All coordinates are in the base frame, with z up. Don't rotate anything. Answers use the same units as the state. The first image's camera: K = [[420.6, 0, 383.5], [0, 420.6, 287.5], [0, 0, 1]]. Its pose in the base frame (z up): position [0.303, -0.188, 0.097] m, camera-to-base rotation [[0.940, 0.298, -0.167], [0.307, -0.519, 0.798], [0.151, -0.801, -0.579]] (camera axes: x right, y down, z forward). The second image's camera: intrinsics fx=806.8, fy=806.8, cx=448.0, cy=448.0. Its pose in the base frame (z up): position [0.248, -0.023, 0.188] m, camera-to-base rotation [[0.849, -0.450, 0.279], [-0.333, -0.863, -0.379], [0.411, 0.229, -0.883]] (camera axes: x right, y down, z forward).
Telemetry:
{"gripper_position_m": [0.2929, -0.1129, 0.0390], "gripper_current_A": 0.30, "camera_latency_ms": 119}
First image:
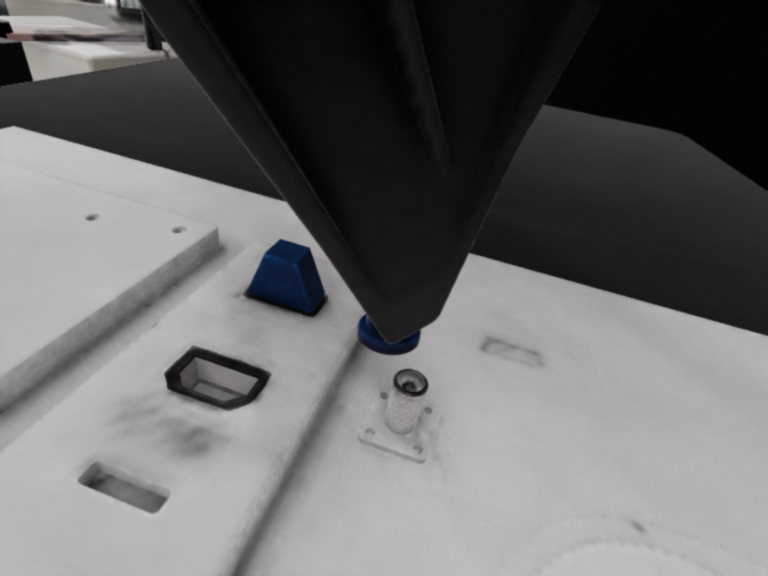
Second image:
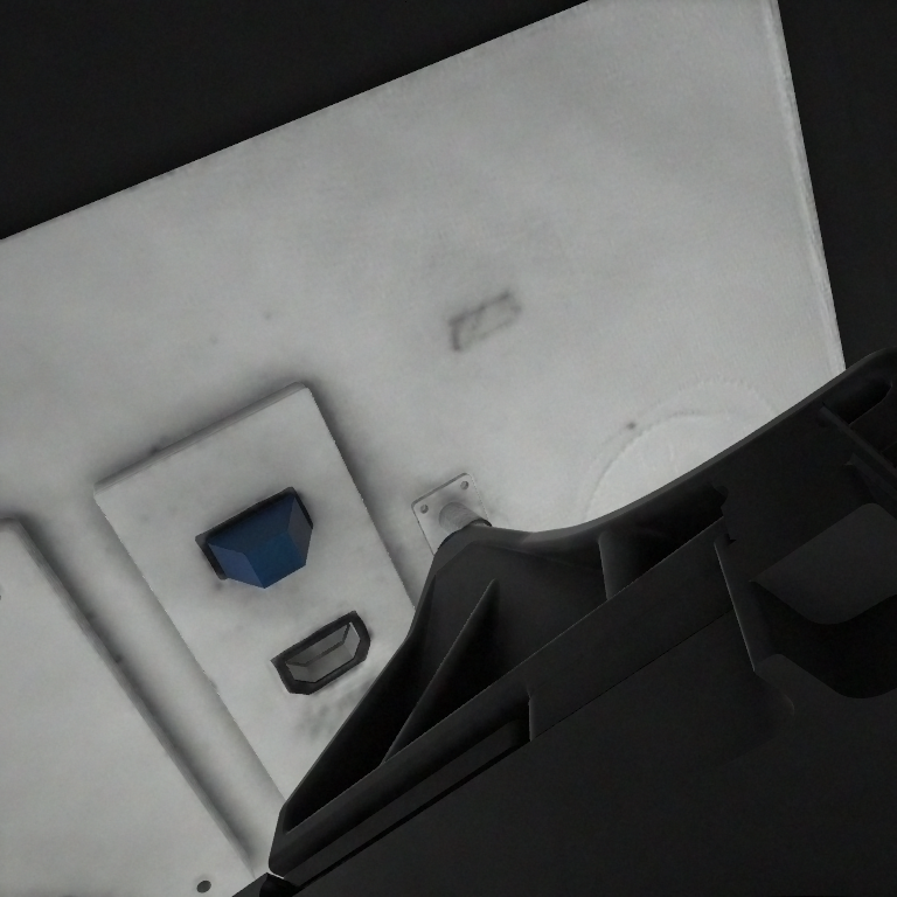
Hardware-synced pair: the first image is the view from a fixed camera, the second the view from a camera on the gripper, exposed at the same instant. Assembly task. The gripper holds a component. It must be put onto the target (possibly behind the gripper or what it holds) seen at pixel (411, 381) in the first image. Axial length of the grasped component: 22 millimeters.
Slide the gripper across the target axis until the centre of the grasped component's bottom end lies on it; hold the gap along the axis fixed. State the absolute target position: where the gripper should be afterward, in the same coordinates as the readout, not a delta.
[0.3008, -0.1148, 0.0390]
